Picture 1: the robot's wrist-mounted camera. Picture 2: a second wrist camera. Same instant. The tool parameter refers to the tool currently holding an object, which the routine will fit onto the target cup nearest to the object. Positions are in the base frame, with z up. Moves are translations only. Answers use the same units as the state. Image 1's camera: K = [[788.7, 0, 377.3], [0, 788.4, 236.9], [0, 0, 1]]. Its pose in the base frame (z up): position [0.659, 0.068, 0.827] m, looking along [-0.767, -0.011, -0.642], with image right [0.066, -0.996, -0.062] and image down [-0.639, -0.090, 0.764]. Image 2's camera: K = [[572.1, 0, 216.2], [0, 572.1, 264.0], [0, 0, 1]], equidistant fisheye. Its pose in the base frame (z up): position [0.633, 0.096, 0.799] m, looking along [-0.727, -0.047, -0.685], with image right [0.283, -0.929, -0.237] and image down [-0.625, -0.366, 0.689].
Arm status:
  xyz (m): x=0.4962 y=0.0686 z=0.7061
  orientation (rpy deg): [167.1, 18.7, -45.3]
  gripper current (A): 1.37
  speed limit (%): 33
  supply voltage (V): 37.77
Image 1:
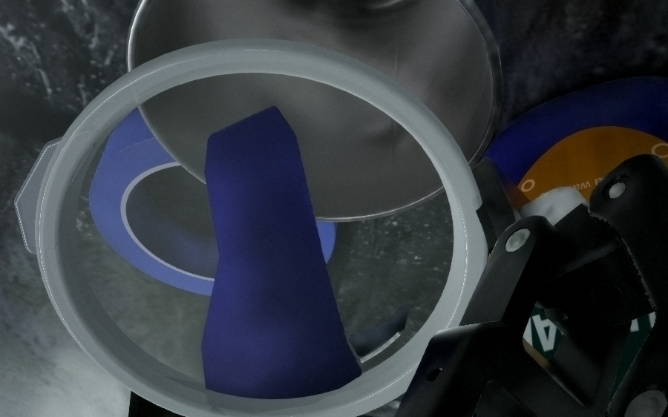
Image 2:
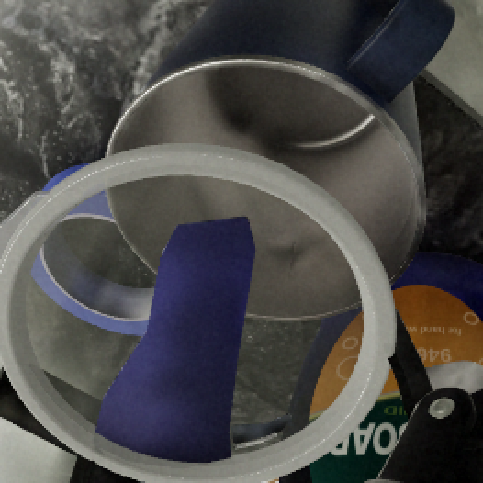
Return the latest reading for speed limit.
33%
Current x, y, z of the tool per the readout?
x=0.4962 y=0.0686 z=0.7061
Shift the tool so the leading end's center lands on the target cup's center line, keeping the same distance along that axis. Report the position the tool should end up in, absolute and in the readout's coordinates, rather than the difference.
x=0.5083 y=0.0629 z=0.7061
